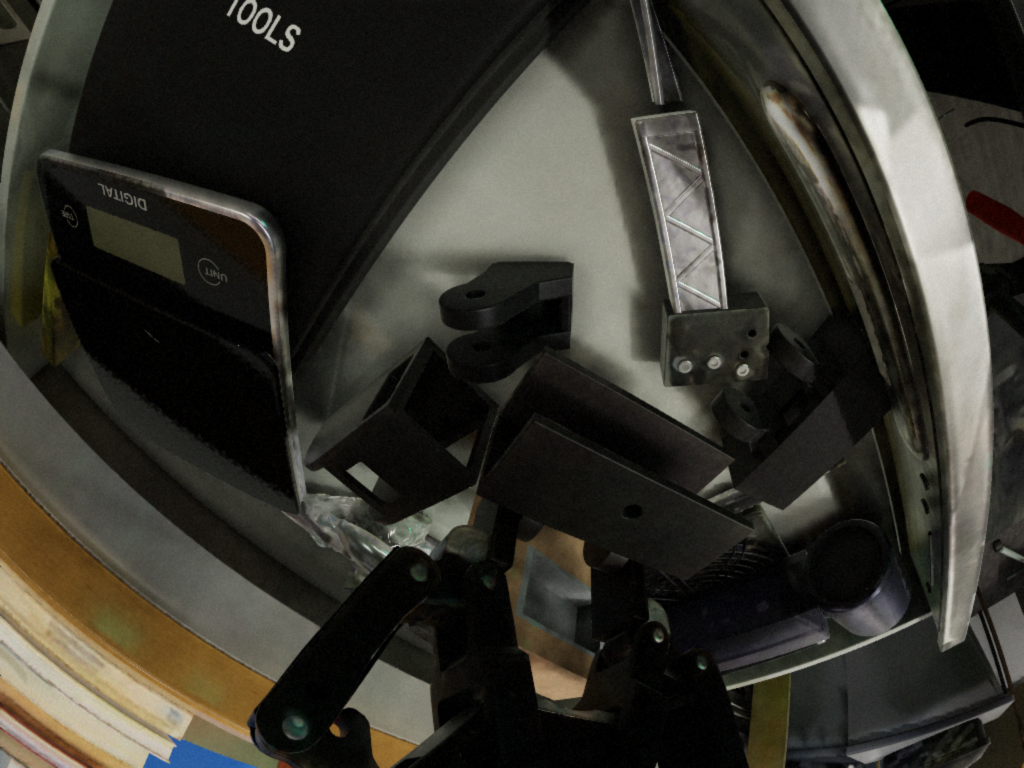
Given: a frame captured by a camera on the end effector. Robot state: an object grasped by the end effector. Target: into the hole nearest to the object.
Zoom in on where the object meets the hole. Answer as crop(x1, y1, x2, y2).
crop(320, 340, 720, 740)
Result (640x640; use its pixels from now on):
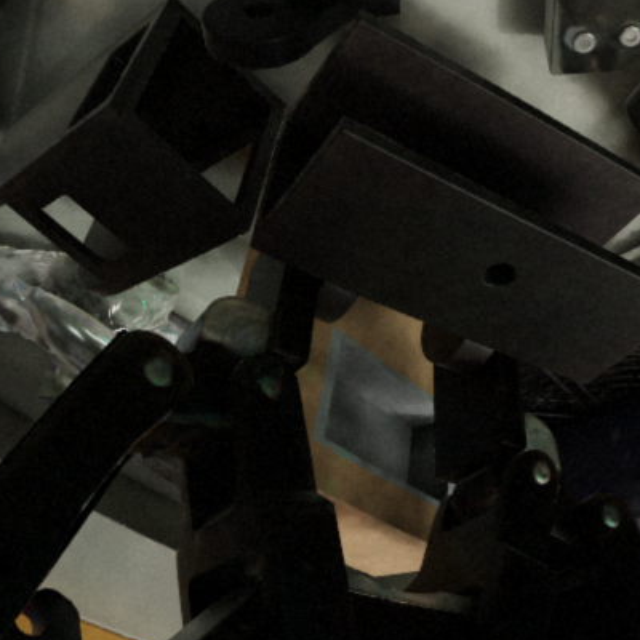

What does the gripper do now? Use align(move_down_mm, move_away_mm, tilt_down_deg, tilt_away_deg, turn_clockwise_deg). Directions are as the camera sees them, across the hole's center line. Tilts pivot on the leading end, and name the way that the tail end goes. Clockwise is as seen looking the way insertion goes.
align(24.9, 8.3, 12, 14, 1)

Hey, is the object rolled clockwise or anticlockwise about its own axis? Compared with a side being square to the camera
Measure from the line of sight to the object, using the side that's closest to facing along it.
Anticlockwise

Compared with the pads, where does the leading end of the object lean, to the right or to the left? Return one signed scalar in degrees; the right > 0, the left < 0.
1.3

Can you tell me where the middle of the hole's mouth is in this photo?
(395,426)

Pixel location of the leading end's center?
(371,320)

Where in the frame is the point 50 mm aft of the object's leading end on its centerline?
(518,189)

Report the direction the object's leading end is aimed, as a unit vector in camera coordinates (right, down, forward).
[-0.47, 0.67, 0.57]

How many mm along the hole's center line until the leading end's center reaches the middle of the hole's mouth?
9.0 mm

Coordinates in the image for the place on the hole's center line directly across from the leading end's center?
(427,417)

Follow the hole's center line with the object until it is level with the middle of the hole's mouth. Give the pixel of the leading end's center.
(340,333)

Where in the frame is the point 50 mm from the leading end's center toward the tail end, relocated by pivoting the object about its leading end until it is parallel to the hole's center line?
(573,231)
